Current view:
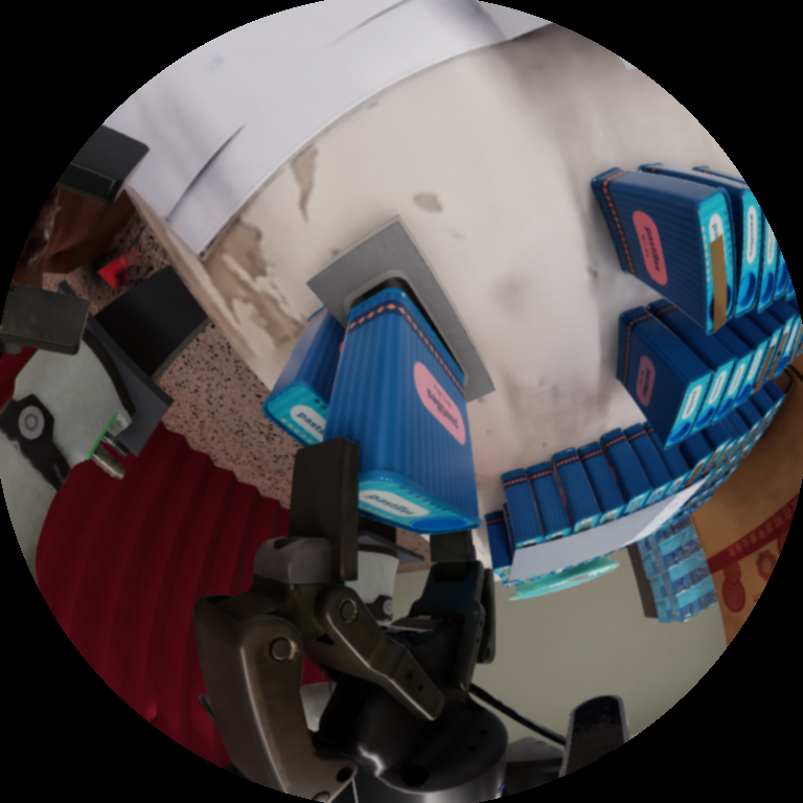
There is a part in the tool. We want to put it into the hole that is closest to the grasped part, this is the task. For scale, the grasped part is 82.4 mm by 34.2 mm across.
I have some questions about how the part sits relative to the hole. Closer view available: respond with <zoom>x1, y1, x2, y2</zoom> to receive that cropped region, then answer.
<zoom>200, 170, 650, 620</zoom>
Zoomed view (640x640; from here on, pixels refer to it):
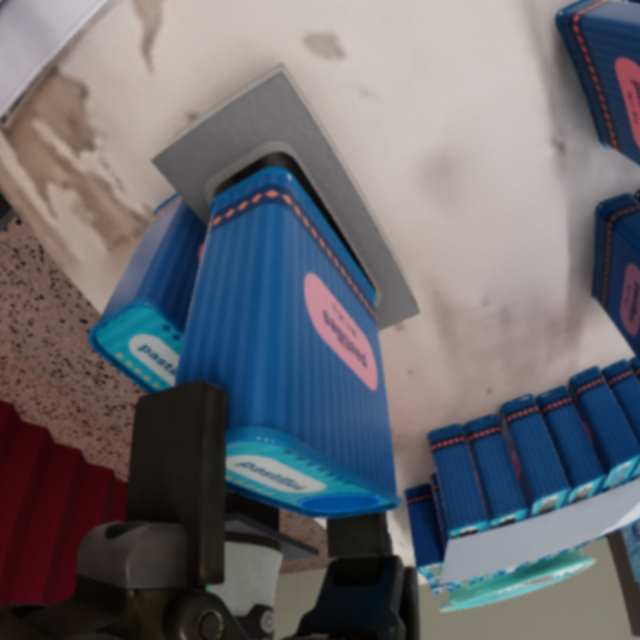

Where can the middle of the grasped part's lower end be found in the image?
[301, 255]

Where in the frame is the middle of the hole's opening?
[301, 248]

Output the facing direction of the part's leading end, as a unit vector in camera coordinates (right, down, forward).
[0.02, -0.80, 0.60]

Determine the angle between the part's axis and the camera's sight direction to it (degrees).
42 deg

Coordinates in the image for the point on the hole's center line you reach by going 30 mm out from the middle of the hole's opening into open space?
[304, 292]

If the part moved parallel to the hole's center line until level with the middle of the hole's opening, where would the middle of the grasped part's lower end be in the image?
[301, 245]

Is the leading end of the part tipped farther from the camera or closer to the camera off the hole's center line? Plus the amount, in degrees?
Closer, 10 deg

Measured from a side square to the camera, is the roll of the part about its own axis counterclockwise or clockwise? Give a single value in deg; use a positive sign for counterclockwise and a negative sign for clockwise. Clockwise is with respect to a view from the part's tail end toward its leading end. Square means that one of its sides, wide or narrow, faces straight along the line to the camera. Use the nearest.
31

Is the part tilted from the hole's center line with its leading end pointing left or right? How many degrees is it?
Right, 2 deg

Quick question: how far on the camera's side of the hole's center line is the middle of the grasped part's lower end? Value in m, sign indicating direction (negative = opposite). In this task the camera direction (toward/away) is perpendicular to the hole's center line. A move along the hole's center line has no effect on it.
0.0015
